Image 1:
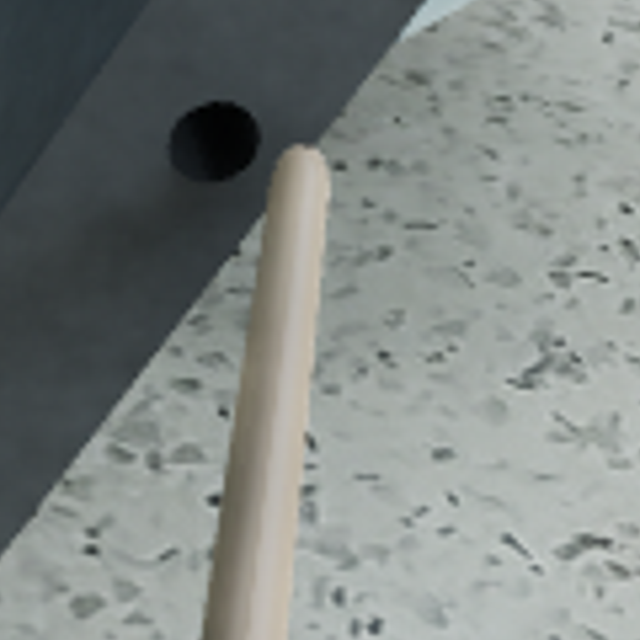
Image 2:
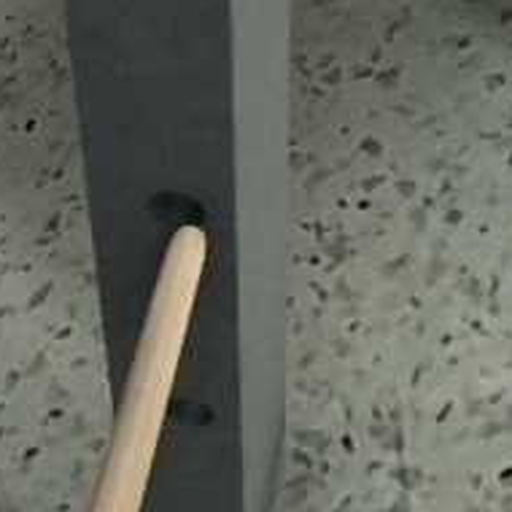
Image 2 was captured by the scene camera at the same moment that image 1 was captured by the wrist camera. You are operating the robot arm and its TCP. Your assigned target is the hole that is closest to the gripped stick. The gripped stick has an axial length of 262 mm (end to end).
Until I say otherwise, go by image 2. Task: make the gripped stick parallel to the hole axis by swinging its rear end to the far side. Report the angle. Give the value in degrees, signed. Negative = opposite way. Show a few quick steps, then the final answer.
If it were straight, the gripped stick would be seen about 56° from end-on
It's seen about 80° from end-on
Its rear end leans 80 - 56 = 24° to the far side, so its leading end points to the near side
Answer: -24

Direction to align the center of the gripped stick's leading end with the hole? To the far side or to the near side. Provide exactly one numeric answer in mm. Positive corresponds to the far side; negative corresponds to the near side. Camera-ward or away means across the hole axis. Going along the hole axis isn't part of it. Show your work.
Image 2: leading end at (193, 227), hole at (176, 210)
Image 1: leading end at (303, 153), hole at (214, 143)
Let g be the gap along the axis, d the offset away from image 2's camera, and s the offset to the right in image 2
s ≈ 2.1 mm
In image 2 it looks 1.2 mm out along the axis: 0.83 g + 0.56 d = 1.2
In image 1 it looks 5.1 mm across the axis (right is positive): -0.86 d + 0.51 s = 5.1
Solving: g = 4.6 mm, d = -4.7 mm
Answer: 4.7
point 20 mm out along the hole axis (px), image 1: (278, 340)
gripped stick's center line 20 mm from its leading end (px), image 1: (269, 424)
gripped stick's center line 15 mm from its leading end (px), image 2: (150, 380)
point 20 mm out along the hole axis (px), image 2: (128, 382)
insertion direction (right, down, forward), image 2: [0.11, -0.67, 0.73]
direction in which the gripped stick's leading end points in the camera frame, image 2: [0.22, -0.89, 0.40]
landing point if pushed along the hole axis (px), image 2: (203, 189)
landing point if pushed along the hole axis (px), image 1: (287, 111)

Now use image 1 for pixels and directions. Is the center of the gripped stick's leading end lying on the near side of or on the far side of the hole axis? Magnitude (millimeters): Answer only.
near side, 0.5 mm
